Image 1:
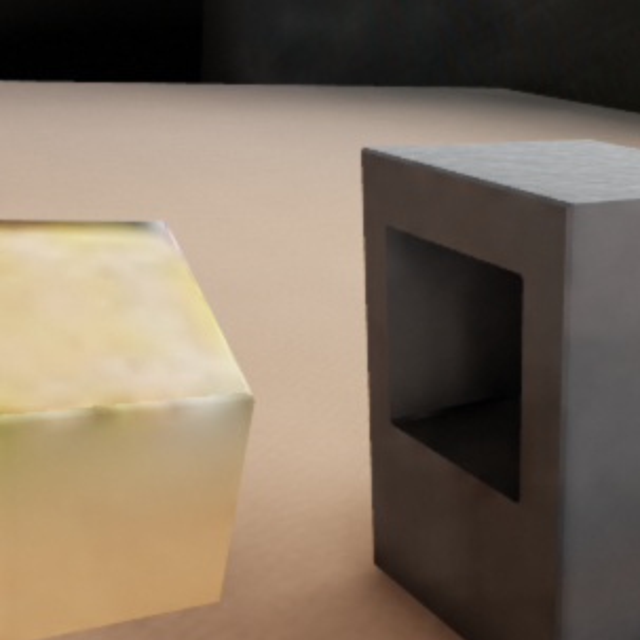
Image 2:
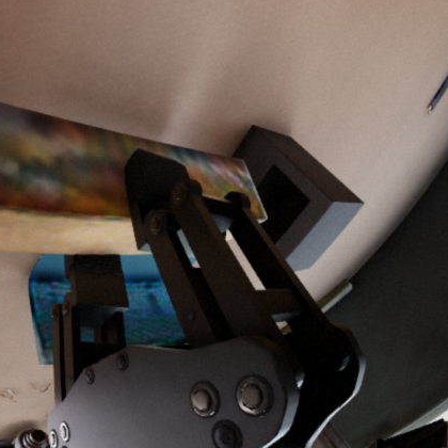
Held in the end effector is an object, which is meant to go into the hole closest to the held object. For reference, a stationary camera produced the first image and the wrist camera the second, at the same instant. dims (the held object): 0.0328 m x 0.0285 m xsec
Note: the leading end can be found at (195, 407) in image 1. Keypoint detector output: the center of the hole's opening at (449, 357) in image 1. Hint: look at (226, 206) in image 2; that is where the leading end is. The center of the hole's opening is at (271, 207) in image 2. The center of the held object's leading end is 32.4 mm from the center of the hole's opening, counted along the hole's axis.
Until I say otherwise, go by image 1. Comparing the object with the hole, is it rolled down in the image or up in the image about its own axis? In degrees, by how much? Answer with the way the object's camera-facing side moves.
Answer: 20.5 deg down
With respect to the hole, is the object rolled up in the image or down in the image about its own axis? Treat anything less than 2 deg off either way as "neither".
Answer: down
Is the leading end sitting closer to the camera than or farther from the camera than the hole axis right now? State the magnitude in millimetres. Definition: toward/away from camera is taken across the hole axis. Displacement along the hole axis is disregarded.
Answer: 1.1 mm closer
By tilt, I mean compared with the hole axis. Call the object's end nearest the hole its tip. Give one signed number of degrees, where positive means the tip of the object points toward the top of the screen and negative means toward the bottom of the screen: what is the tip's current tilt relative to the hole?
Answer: -4.9
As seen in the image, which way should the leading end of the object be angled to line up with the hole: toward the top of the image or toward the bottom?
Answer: top
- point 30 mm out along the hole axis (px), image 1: (213, 399)
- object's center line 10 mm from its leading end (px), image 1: (95, 416)
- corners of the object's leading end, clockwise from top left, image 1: (167, 218), (263, 395), (225, 603), (144, 416)
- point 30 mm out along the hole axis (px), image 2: (231, 204)
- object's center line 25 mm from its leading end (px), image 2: (186, 204)
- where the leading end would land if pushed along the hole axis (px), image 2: (270, 208)
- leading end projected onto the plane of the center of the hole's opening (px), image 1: (453, 360)
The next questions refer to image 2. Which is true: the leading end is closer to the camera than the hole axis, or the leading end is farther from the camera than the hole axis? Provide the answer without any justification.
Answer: farther
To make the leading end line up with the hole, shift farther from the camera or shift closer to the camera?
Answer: closer
